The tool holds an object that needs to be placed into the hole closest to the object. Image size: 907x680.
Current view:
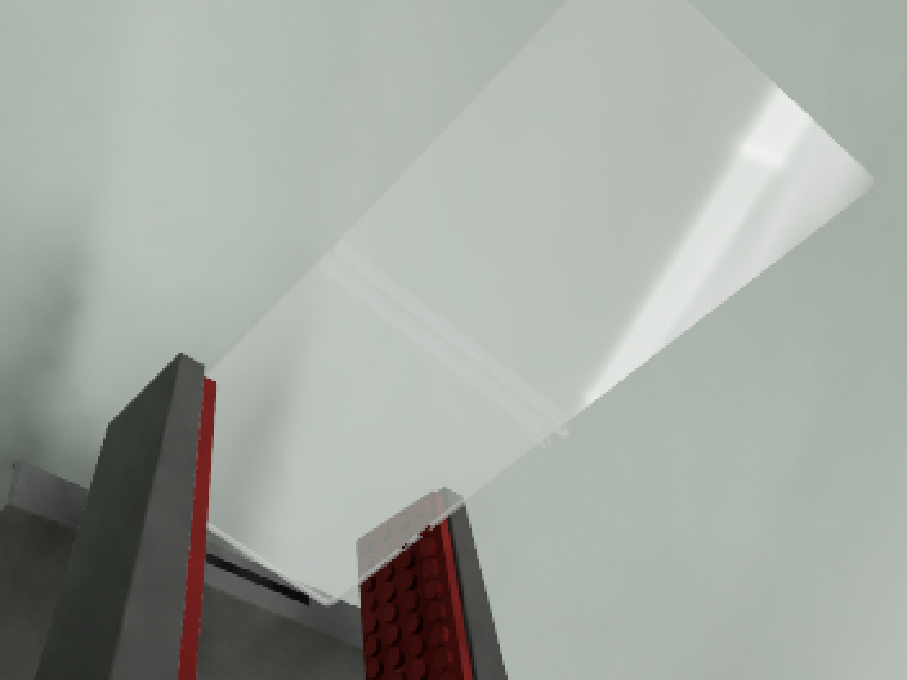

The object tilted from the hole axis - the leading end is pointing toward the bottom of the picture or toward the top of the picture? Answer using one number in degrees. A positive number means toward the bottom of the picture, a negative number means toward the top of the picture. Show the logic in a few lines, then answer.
Leading end at (227, 538)
50 mm back along its center line: (419, 367)
If it were straight, that would be at (417, 366)
The difference has a component of 1.9 px toward the bottom of the picture
At about 6.55 px/mm, that's 1.9 / 6.55 = 0.3 mm
Its back end leans asin(0.3 / 50) = 0° that way
Answer: 0
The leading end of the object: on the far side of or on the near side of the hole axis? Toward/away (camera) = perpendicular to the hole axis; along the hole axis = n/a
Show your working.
Leading end at (227, 538), hole at (209, 558)
Gap along the axis ≈ 7.4 mm
Pushed straight in, it lands at (203, 559)
Its miss has a component of 5.5 px to the near side
Scale that way ≈ 3.58 px/mm
Offset = 5.5 / 3.58 = 1.5 mm
Answer: near side
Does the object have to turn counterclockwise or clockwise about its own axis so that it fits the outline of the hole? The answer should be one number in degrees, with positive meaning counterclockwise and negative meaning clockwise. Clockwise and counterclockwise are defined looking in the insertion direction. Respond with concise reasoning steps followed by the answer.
Across its leading end, its midline runs from (119, 467) to (328, 604)
Matched to the hole, that would run from (115, 488) to (327, 583)
So it's rolled about 12° clockwise
Answer: 12
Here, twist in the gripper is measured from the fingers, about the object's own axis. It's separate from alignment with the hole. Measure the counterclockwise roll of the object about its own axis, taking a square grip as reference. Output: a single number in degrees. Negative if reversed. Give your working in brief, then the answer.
Across its leading end, its midline runs from (119, 467) to (328, 604)
Square in the fingers, that would run from (115, 487) to (327, 583)
So it's rolled about 12° clockwise
Answer: -12
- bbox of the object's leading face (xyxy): [118, 464, 328, 608]
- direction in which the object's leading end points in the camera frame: [-0.61, 0.66, 0.44]
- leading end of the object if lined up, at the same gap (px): (233, 537)
